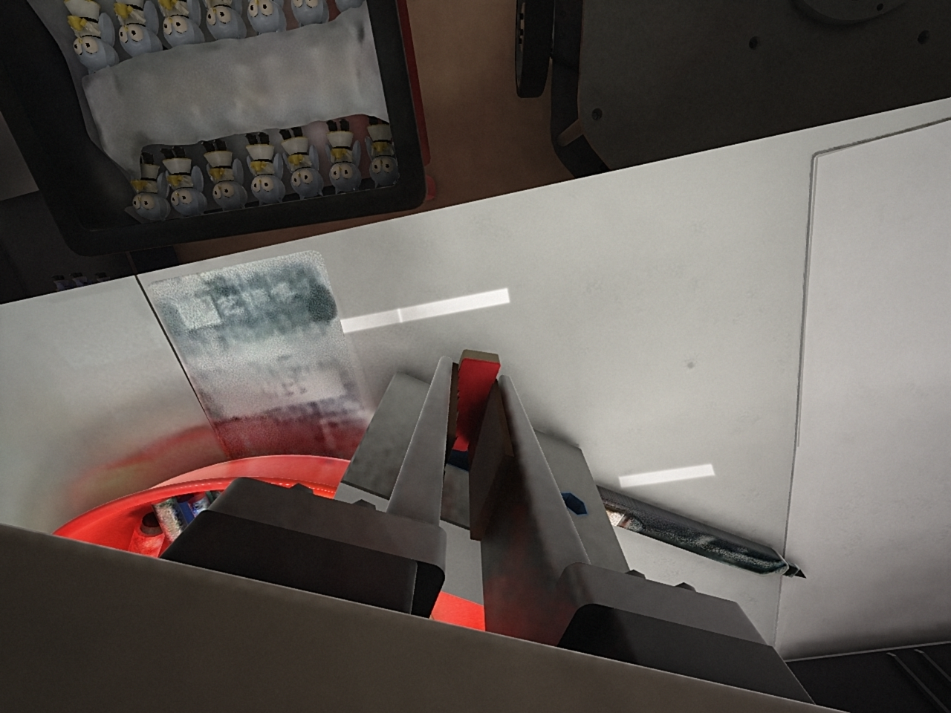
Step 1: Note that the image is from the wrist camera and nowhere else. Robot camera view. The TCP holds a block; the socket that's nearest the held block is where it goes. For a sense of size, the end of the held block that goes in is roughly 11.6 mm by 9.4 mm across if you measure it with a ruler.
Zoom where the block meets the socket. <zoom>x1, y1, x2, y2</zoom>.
<zoom>350, 270, 560, 480</zoom>
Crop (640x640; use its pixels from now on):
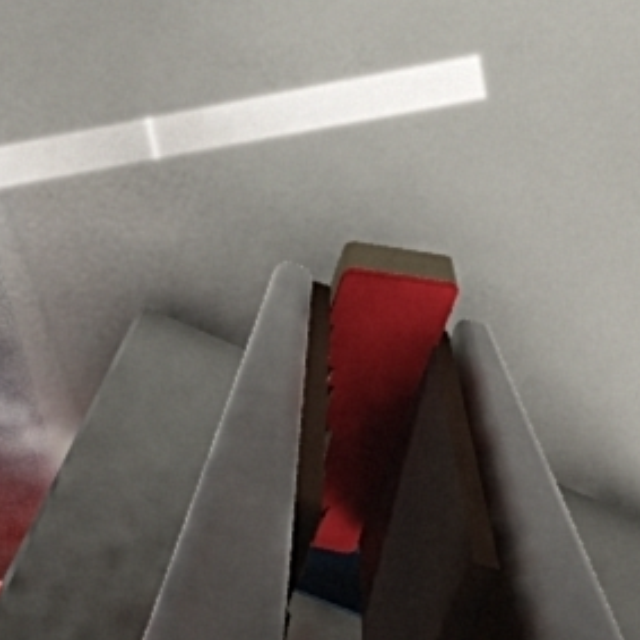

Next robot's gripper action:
Swing the block's rear end 7.2° right, pivoting on its leading end. Shift the block 5 mm right and 3 mm away from the camera. Then guide it straight in.

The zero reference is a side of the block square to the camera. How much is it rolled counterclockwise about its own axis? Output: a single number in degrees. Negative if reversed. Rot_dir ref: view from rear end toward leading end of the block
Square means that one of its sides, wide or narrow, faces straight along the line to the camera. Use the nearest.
8.5

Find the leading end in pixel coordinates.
[304, 525]

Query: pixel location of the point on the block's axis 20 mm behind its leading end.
[358, 372]

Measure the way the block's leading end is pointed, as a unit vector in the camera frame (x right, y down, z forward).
[-0.31, 0.89, 0.32]

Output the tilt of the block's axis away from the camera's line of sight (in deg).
58.4

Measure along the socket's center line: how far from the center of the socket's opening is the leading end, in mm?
5 mm

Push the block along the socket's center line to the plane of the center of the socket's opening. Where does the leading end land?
[285, 561]
